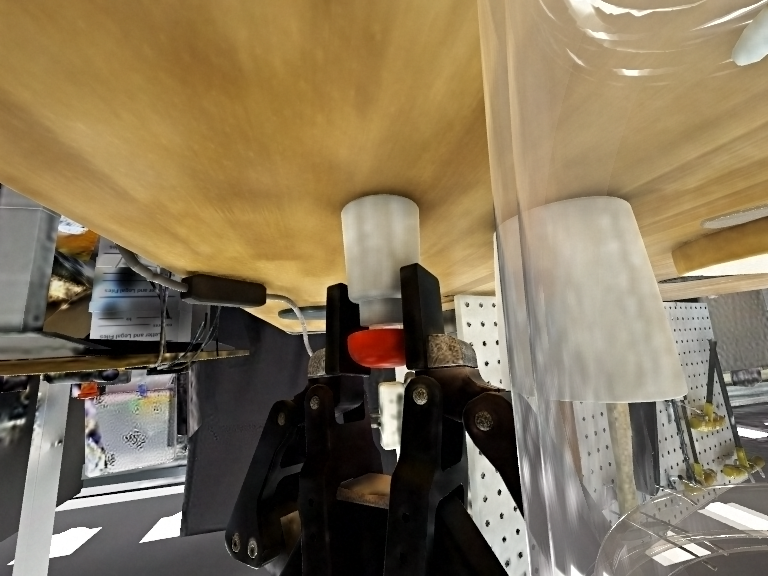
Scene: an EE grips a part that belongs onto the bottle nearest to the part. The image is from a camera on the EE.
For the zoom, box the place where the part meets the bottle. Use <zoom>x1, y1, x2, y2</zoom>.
<zoom>330, 280, 450, 400</zoom>
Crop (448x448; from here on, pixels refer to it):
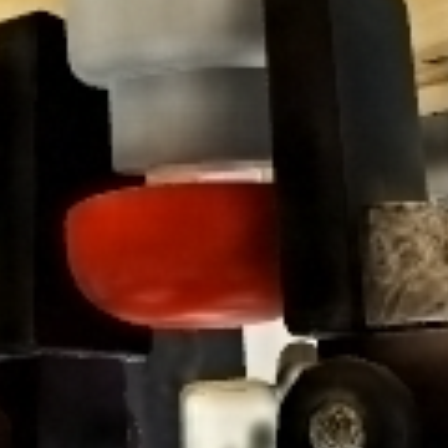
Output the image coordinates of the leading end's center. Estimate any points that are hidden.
(205, 209)
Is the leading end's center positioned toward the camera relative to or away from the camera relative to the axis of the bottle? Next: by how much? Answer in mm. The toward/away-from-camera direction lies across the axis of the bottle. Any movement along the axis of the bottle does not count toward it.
Can't tell exactly from this view: probably between 10.0 mm toward and 20.0 mm away. A closer look or another angle would help.
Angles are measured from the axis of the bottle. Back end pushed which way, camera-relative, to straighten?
Away from the camera.
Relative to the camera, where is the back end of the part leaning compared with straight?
Toward the camera
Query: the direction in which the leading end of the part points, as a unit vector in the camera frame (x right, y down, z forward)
[-0.04, -0.94, 0.34]
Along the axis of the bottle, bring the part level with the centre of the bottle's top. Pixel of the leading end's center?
(202, 165)
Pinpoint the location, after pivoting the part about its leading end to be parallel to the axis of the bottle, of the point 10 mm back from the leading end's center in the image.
(210, 304)
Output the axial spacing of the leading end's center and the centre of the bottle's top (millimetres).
4.6 mm
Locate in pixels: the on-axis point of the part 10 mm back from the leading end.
(208, 304)
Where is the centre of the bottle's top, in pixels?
(210, 168)
